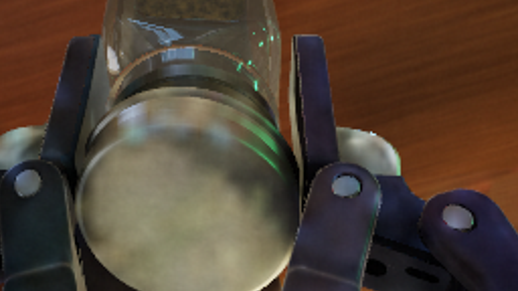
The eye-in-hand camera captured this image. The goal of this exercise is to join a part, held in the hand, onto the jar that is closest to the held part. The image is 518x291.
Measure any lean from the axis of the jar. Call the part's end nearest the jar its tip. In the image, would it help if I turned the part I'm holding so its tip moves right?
No

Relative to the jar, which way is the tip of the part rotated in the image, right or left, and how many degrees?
Right, 5 degrees

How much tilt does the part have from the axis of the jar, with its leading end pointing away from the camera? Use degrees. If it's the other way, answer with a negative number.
1

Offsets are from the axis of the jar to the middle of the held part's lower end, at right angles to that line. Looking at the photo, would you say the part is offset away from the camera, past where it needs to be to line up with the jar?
No

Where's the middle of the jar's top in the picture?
[192, 156]

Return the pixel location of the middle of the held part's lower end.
[192, 181]

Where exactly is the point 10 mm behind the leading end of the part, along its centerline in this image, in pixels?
[189, 214]

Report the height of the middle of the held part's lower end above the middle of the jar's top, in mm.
14

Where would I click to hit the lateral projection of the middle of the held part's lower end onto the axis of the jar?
[195, 198]

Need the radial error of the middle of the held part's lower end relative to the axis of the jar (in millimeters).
5
